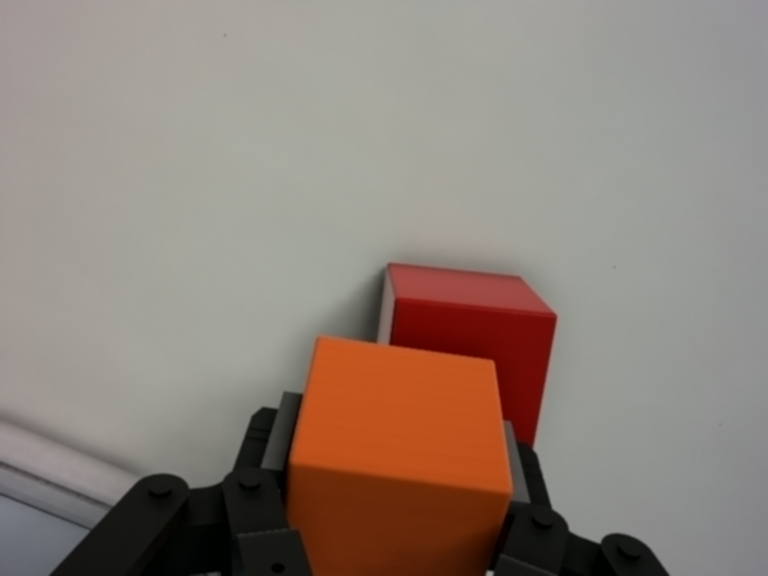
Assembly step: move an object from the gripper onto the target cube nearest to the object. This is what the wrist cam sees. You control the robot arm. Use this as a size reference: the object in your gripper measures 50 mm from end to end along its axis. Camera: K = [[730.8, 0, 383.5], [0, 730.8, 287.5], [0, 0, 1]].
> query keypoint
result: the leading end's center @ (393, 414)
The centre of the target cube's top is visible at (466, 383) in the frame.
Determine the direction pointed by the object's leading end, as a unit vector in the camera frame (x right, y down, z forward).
[0.05, -0.50, 0.87]
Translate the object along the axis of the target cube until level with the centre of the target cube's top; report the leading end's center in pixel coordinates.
(391, 401)
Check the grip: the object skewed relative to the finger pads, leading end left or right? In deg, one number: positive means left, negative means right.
0
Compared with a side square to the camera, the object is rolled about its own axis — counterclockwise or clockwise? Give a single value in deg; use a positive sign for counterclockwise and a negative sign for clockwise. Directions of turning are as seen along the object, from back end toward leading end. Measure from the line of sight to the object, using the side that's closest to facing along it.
-6
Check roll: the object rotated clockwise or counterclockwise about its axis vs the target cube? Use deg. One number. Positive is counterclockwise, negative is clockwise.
-1
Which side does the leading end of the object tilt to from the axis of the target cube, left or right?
right
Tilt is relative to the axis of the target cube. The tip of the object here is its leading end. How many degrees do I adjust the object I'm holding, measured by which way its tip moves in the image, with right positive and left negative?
-9°
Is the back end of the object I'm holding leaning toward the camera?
No.
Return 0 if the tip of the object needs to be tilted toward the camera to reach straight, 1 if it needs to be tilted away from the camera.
1
